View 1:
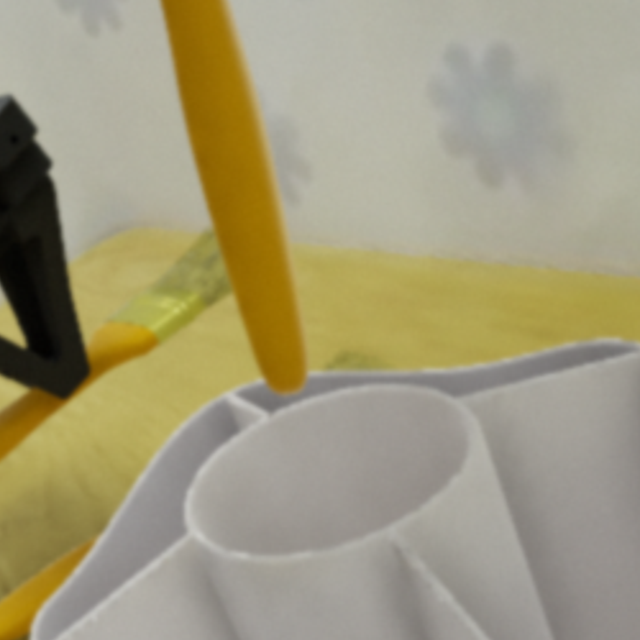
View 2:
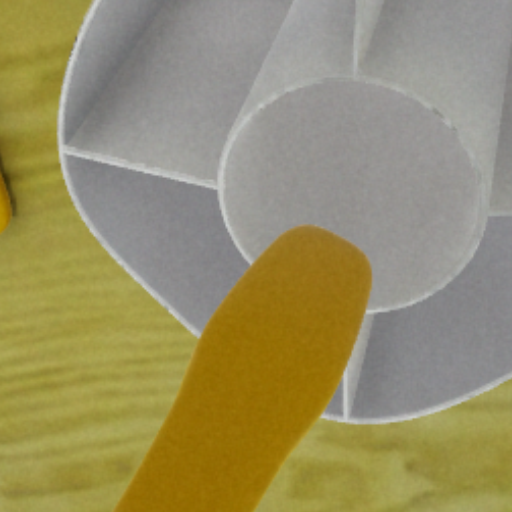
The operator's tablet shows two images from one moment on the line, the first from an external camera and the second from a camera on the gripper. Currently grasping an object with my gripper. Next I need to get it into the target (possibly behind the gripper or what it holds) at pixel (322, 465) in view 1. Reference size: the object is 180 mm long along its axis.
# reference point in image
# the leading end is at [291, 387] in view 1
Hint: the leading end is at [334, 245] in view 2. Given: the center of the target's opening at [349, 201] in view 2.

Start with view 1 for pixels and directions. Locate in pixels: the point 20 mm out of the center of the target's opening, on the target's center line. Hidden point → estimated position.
[284, 370]
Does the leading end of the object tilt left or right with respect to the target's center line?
left
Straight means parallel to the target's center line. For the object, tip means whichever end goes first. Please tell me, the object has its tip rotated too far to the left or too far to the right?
Too far to the left.
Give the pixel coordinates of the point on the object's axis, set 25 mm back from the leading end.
[256, 249]
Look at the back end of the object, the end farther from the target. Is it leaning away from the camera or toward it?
Away
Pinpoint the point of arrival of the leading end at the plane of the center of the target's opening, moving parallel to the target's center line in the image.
[322, 464]
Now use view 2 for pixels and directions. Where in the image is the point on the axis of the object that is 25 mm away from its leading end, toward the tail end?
[301, 303]
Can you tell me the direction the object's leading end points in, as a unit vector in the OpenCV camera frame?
[0.28, -0.44, 0.85]
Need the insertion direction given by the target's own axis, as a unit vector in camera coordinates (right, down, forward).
[0.22, -0.57, 0.79]
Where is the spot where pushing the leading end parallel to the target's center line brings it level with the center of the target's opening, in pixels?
[348, 200]
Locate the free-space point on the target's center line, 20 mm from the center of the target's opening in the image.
[332, 256]
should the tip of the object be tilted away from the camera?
no
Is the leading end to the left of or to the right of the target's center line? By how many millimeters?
0 mm
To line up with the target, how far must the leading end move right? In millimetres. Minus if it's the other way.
0
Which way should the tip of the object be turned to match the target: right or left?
Left
